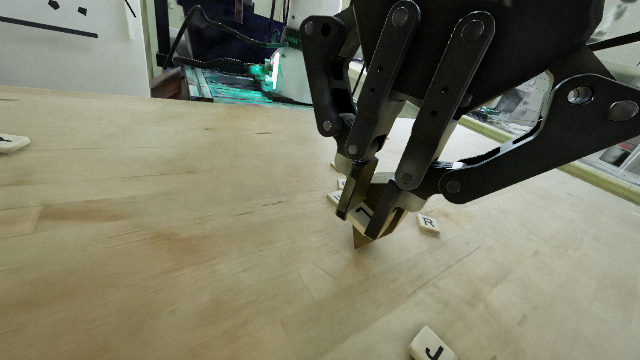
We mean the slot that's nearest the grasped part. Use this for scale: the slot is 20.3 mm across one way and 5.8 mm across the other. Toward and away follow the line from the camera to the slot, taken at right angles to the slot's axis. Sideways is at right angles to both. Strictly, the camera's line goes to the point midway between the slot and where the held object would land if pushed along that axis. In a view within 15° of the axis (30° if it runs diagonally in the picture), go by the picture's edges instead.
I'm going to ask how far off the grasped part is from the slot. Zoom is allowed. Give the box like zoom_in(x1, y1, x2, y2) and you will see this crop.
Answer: zoom_in(320, 170, 420, 270)
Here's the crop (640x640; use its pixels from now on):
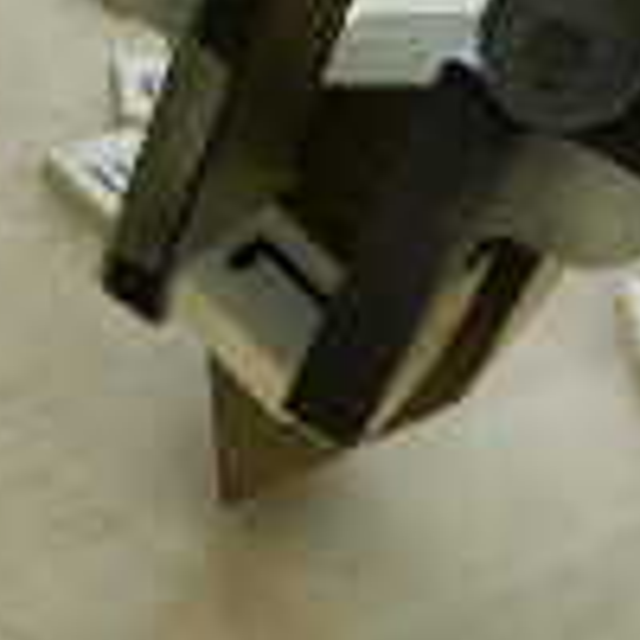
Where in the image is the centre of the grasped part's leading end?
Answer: [314, 262]
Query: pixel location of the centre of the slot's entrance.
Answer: [353, 240]
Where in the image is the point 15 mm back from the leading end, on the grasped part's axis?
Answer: [244, 322]
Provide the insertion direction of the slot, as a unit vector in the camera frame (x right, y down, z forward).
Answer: [0.60, -0.28, 0.75]
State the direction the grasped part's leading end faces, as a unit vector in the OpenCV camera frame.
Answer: [0.60, -0.28, 0.75]
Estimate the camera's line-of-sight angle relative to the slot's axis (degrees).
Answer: 34.1°
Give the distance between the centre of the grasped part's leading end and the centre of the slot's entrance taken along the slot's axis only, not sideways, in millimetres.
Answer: 1.5 mm
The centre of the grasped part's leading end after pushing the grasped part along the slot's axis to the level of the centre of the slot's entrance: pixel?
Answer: [321, 256]
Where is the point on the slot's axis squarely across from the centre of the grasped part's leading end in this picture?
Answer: [347, 245]
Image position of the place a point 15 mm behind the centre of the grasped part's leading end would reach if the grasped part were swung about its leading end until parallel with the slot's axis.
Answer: [243, 322]
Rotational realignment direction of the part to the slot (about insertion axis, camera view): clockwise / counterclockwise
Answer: counterclockwise
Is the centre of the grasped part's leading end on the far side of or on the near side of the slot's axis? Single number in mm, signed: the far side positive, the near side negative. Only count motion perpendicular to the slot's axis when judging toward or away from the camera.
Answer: 4.4
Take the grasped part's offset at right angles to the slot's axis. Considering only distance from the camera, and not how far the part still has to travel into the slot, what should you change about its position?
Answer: Move it closer to the camera
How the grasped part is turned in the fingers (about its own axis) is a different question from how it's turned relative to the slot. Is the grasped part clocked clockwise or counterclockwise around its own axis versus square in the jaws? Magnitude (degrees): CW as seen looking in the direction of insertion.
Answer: clockwise, 14.2°
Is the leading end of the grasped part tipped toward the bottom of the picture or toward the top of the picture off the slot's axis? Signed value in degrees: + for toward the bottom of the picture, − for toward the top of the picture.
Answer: -0.2
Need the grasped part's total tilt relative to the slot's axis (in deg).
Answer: 0.3°
